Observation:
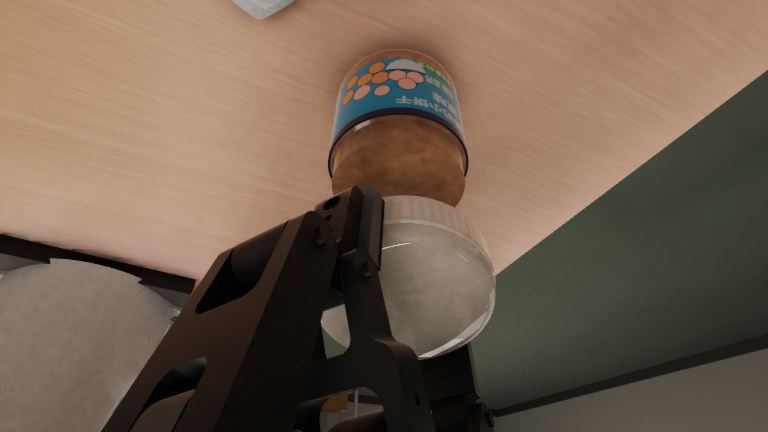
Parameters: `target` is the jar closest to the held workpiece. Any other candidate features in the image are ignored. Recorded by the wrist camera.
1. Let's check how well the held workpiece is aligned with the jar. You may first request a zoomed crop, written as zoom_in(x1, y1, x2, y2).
zoom_in(290, 50, 620, 380)
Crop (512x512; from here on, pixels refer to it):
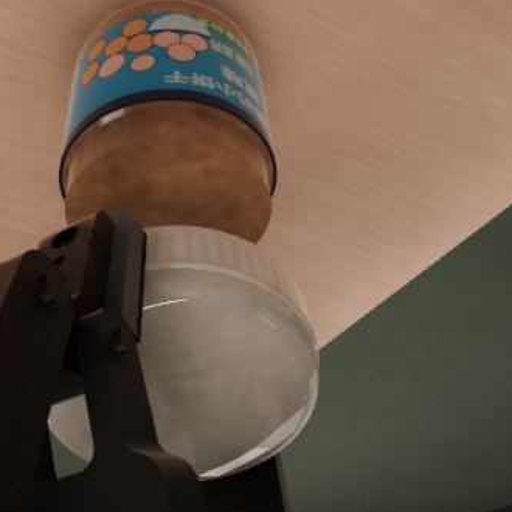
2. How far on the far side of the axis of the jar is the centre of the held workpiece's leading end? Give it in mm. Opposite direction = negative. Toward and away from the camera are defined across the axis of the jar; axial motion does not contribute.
4.5
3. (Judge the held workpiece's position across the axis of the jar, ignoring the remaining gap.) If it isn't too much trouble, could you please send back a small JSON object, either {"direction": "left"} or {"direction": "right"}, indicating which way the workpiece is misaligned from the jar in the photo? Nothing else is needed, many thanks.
{"direction": "right"}
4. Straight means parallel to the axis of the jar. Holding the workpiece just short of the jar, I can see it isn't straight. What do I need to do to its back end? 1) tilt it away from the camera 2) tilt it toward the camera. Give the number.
1
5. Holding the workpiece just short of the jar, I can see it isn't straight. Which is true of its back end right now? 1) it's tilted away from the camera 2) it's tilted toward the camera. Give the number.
2
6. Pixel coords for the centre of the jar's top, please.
[167, 218]
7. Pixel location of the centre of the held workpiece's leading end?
[173, 334]
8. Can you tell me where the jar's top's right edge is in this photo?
[271, 216]
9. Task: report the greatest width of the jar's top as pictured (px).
207 px
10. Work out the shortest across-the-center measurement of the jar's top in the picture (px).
139 px
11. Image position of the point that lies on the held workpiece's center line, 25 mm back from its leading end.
[175, 408]
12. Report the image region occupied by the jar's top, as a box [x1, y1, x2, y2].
[64, 138, 271, 277]
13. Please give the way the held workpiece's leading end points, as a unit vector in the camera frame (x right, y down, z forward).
[0.02, -0.59, 0.81]
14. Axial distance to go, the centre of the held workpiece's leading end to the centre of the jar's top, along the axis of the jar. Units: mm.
37.6 mm
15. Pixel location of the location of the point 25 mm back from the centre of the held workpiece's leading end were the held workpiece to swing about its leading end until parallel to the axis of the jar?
[175, 424]
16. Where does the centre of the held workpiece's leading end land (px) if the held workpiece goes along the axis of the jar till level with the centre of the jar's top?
[171, 227]
